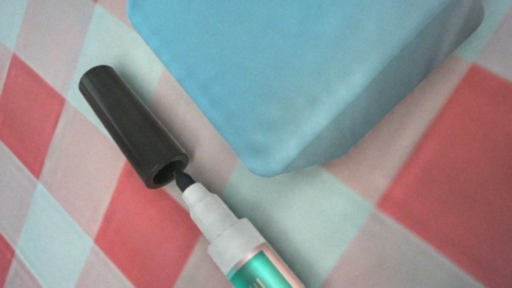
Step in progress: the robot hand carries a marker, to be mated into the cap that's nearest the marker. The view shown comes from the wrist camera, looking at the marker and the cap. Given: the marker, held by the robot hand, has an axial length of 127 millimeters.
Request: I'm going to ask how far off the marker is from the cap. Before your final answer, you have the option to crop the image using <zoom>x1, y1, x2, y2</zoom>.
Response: <zoom>110, 130, 220, 240</zoom>
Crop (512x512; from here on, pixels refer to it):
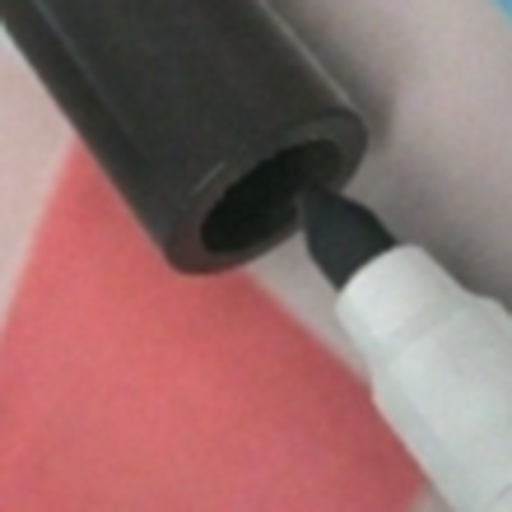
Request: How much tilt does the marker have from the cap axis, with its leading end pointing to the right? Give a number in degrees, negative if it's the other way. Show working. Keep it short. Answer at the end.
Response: Leading end at (304, 188)
20 mm back along its center line: (485, 412)
If it were straight, that would be at (482, 415)
The difference has a component of 3.5 px to the right
At about 15.95 px/mm, that's 3.5 / 15.95 = 0.2 mm
Its rear end leans asin(0.2 / 20) = 1° that way, so its leading end points to the left
Final answer: -1
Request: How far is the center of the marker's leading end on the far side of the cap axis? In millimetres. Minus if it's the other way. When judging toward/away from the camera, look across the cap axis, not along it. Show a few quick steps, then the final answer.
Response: Leading end at (304, 188), cap at (271, 196)
Gap along the axis ≈ 1.3 mm
Pushed straight in, it lands at (293, 174)
Its miss has a component of 4.6 px nearer to the camera
Scale that way ≈ 5.98 px/mm
Offset = 4.6 / 5.98 = 0.8 mm
Final answer: -0.8
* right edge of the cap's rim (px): (337, 146)
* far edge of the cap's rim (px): (291, 221)
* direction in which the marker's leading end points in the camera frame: [-0.64, -0.69, 0.34]
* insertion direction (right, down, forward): [-0.63, -0.70, 0.33]
